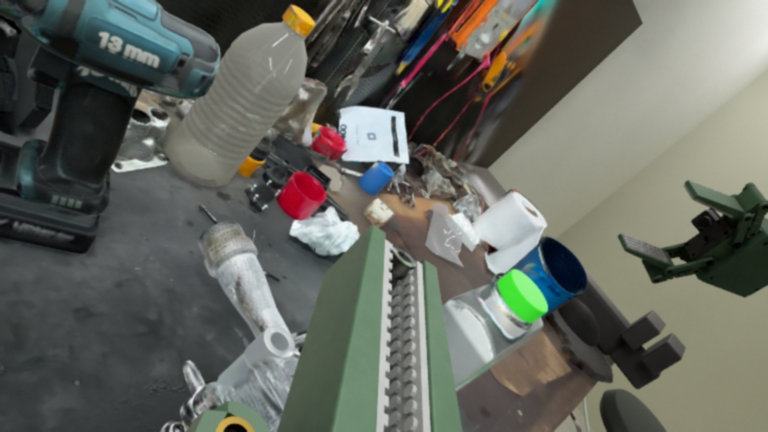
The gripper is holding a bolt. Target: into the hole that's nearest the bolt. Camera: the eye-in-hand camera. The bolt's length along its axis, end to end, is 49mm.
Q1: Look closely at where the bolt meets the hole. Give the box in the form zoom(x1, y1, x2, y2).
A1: zoom(250, 300, 360, 410)
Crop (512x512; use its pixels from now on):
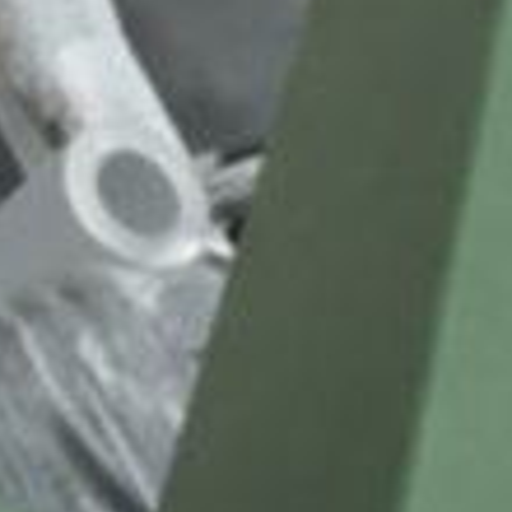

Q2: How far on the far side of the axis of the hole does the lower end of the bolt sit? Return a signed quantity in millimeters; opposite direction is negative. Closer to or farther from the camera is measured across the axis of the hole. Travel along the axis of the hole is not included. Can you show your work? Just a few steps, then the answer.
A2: Leading end at (255, 251), hole at (139, 191)
Gap along the axis ≈ 1.5 mm
Pushed straight in, it lands at (242, 262)
Its miss has a component of 27.8 px away from the camera
Scale that way ≈ 10.27 px/mm
Offset = 27.8 / 10.27 = 2.7 mm
Answer: 2.7

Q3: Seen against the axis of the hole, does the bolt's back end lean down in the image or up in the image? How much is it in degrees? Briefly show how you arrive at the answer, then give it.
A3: Leading end at (255, 251)
10 mm back along its center line: (340, 168)
If it were straight, that would be at (342, 171)
The difference has a component of 3.2 px up in the image
At about 15.17 px/mm, that's 3.2 / 15.17 = 0.2 mm
Its back end leans asin(0.2 / 10) = 1° that way, so its leading end points down in the image
Answer: Up, 1°
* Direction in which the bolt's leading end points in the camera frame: [-0.63, 0.66, 0.42]
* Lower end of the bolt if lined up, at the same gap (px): (152, 179)
